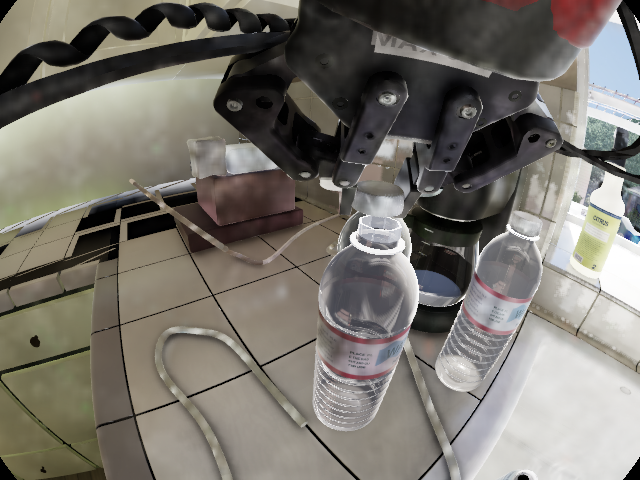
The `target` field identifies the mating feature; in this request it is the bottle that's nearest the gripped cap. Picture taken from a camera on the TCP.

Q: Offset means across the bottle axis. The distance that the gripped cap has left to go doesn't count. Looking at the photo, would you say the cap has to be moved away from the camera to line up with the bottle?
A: No
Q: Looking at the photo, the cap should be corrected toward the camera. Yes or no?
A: Yes
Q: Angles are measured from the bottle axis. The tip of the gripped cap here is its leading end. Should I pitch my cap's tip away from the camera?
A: No.
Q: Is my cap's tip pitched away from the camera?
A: Yes.
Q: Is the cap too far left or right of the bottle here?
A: left
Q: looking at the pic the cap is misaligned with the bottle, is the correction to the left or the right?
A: to the right
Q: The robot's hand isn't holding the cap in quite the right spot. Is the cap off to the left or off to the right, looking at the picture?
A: It's off to the left.
